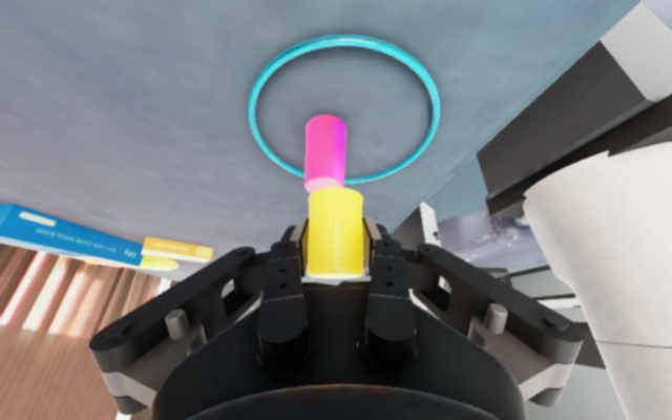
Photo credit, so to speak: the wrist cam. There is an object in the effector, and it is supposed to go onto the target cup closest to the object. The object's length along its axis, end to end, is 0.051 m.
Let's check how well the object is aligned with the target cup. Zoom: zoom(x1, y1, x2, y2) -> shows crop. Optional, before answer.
zoom(280, 130, 430, 280)
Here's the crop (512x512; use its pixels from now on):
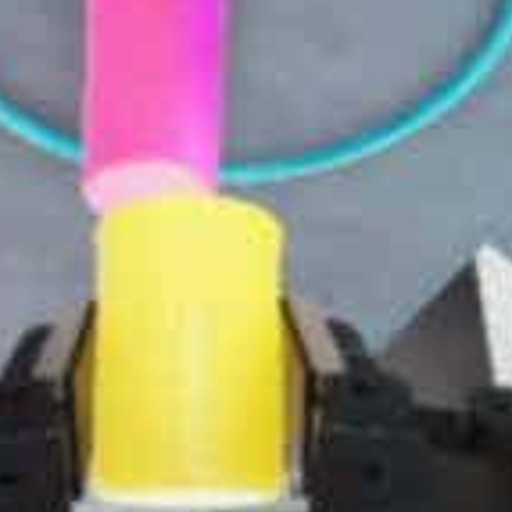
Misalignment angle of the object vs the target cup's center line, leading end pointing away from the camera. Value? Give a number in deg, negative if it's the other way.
-4
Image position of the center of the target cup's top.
(149, 199)
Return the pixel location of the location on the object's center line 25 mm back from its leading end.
(188, 356)
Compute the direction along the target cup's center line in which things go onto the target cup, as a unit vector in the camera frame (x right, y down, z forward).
[0.01, -0.91, 0.42]
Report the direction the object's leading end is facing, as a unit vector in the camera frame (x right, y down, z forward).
[0.00, -0.93, 0.36]
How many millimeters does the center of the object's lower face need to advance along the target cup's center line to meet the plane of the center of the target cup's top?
9 mm
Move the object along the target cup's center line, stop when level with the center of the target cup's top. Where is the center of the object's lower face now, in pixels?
(189, 195)
